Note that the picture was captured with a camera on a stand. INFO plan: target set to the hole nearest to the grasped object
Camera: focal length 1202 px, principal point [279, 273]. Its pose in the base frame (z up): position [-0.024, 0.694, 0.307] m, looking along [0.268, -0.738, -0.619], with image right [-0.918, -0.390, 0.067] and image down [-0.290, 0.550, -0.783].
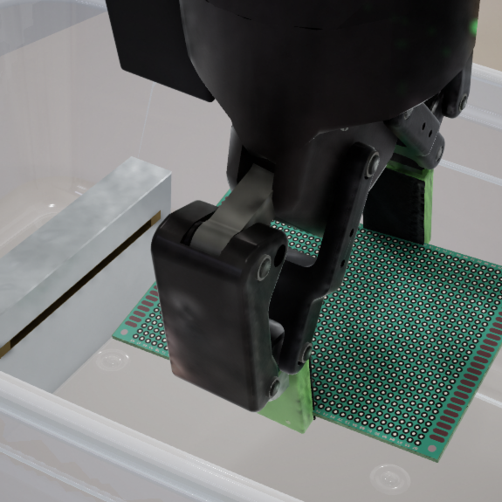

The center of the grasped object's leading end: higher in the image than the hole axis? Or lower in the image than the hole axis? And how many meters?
Higher, 0.019 m
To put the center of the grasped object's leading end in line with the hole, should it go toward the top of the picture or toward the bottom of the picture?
Down
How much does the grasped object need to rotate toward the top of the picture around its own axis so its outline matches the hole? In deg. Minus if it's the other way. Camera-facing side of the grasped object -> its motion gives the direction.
13
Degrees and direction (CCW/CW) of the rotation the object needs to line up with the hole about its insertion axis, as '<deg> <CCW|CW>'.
13 CW
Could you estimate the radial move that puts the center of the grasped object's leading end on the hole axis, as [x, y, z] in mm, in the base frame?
[2.6, 25.4, -1.9]
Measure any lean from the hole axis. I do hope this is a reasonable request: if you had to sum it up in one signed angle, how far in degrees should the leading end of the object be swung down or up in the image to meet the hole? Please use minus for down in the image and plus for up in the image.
+3°
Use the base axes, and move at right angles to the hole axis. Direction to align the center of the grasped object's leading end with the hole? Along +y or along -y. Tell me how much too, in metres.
+y, 0.025 m
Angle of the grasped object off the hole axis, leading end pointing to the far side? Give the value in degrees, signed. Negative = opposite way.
5
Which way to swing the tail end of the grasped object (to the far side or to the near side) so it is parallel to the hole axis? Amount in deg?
Far side, 5°
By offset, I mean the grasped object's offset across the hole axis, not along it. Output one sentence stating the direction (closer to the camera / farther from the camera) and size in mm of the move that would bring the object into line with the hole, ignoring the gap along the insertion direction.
Move it 17 mm closer to the camera.
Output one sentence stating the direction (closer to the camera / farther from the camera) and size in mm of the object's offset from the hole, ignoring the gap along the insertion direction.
The object is 17 mm farther from the camera.
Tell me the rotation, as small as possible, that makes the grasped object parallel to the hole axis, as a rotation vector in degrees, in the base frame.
[-1, -5, 2]
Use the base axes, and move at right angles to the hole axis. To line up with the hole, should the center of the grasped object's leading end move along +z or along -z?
-z
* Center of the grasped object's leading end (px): [175, 257]
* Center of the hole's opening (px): [85, 279]
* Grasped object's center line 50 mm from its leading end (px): [297, 299]
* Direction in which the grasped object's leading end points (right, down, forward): [-0.86, -0.29, 0.42]
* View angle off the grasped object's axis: 60°
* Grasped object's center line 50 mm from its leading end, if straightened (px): [298, 307]
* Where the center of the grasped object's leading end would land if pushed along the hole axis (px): [127, 238]
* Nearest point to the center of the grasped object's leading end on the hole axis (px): [134, 300]
